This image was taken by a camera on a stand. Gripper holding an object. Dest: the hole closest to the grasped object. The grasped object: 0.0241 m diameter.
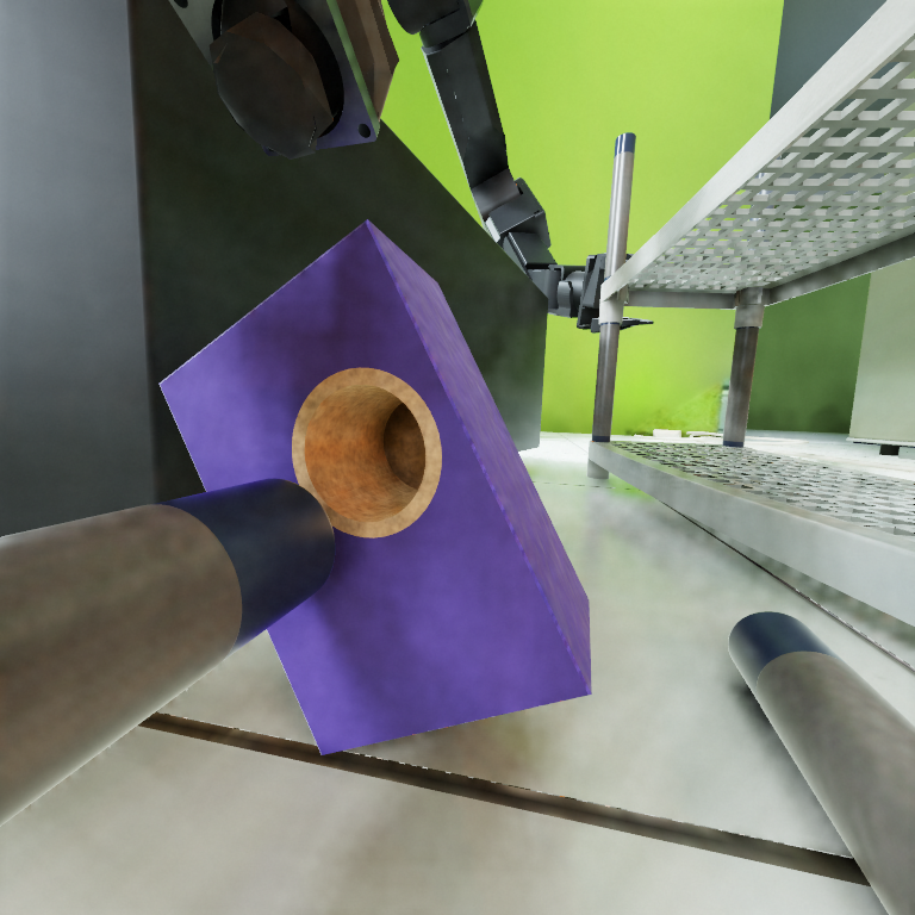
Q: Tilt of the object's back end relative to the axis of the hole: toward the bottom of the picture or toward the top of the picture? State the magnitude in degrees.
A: down, 1 degree
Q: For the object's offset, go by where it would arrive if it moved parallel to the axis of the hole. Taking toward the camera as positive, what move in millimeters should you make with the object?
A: 14.7 mm
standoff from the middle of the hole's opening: 12.3 mm
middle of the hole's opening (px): (361, 454)
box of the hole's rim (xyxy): [304, 384, 425, 522]
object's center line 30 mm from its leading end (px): (101, 621)
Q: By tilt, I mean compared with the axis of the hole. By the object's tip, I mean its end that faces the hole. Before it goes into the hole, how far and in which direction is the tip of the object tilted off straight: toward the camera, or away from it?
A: 3° away from the camera
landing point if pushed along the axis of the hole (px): (322, 523)
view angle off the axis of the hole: 32 degrees
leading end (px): (280, 540)
